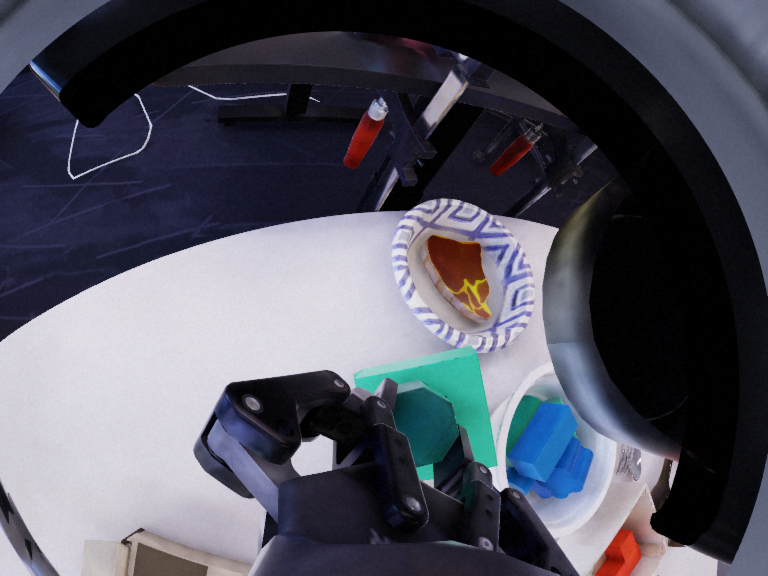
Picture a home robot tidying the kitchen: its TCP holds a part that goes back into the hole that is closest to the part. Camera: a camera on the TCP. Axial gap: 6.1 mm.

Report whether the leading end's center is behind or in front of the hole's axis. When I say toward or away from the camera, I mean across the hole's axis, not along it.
In front

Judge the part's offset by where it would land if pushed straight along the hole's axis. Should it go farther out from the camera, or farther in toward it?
Farther out from the camera, 2.7 mm.

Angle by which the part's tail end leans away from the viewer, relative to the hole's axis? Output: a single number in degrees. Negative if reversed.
-8.2

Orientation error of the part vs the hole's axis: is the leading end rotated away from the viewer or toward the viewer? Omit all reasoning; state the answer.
Away

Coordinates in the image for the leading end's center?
[412, 414]

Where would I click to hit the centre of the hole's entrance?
[416, 416]

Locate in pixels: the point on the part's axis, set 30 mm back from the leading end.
[415, 425]

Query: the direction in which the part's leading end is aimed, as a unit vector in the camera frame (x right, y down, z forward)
[0.02, 0.16, 0.99]

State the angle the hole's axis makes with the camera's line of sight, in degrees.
18.6 degrees

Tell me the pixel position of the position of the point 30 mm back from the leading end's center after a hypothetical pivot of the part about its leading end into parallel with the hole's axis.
[408, 432]

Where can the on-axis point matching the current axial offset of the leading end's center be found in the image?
[415, 419]

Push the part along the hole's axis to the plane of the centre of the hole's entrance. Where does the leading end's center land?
[412, 411]
